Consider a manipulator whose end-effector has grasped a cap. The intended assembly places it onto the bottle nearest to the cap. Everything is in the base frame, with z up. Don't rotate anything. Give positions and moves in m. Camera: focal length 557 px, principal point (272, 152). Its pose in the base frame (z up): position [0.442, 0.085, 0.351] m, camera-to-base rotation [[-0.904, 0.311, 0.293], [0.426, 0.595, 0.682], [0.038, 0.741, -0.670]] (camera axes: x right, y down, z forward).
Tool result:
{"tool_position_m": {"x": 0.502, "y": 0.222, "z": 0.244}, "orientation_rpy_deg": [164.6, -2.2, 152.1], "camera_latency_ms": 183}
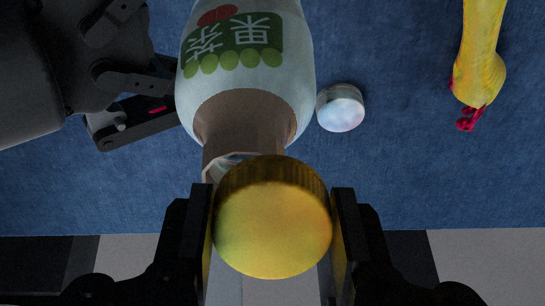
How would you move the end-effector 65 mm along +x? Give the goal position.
{"x": 0.567, "y": 0.222, "z": 0.244}
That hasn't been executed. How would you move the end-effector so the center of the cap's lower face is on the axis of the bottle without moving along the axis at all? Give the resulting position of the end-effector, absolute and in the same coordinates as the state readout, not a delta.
{"x": 0.518, "y": 0.233, "z": 0.244}
